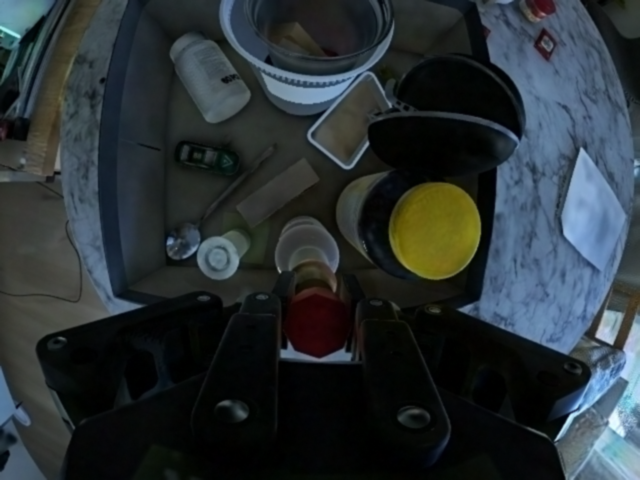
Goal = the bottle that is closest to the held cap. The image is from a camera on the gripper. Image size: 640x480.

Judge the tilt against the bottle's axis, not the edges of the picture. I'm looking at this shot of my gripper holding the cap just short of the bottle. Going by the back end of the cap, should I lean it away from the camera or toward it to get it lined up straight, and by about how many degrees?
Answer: Away from the camera, 9.1°
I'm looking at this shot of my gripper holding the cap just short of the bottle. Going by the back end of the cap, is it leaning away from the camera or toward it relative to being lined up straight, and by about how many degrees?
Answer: Toward the camera, 9.1°
